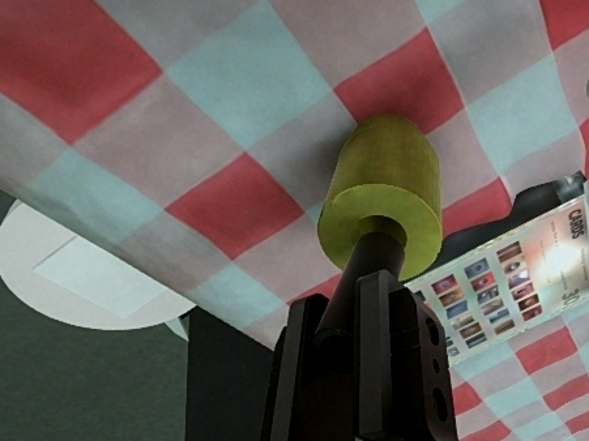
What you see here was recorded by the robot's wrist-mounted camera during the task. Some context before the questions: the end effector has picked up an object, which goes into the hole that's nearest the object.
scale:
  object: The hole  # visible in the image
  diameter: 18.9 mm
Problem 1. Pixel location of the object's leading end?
(379, 253)
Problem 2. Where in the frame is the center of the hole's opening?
(378, 238)
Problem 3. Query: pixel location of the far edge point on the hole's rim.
(375, 259)
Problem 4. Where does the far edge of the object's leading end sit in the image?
(375, 274)
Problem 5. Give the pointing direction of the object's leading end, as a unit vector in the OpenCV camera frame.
[0.25, -0.45, 0.86]
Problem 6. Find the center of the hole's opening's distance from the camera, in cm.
15.6 cm
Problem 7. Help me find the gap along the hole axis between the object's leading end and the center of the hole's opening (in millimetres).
12.8
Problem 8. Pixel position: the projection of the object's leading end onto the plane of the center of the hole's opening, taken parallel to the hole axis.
(383, 229)
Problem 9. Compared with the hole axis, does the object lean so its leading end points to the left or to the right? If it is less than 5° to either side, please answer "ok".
right
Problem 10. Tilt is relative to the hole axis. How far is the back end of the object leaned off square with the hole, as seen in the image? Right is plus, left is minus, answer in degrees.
-8°
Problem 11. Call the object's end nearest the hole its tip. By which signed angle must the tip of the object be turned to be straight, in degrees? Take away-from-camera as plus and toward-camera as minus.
-7°
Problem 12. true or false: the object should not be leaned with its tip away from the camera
true
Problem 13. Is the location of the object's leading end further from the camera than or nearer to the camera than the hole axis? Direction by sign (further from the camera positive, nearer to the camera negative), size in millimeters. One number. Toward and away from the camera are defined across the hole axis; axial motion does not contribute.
-4.1
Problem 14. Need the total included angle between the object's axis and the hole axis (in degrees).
11
